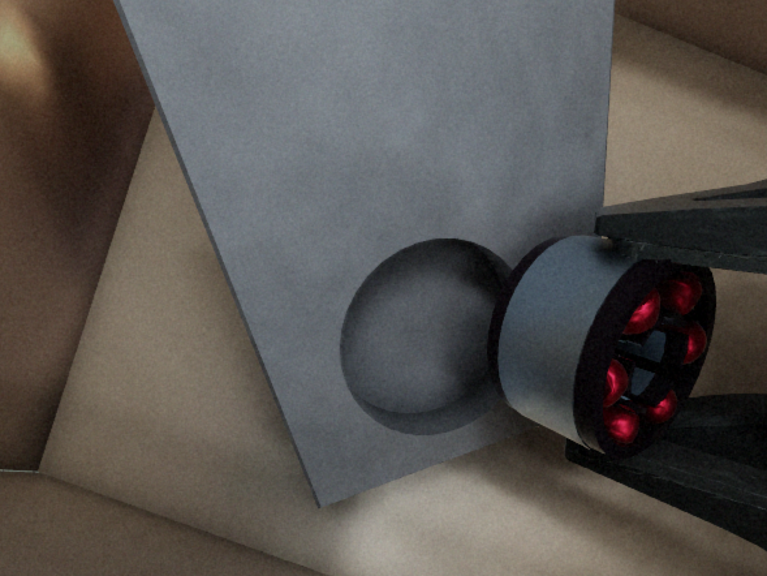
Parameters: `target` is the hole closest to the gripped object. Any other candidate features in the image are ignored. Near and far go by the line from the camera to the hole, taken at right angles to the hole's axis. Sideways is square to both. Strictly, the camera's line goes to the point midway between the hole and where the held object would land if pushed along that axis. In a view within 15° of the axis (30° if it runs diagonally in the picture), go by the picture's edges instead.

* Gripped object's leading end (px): [552, 329]
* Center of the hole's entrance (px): [442, 346]
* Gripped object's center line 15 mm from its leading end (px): [614, 350]
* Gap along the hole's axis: 0.0072 m
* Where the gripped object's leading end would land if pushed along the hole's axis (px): [533, 318]
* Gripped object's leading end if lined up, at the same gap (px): [457, 360]
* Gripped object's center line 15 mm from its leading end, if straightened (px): [599, 357]

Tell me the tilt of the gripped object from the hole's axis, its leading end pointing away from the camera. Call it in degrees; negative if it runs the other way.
-10

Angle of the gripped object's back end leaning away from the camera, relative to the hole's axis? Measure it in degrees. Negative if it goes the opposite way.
10

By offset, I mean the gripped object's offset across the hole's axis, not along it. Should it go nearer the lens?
Yes

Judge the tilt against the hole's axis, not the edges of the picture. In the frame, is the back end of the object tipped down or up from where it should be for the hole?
up

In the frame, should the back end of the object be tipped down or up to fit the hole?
down
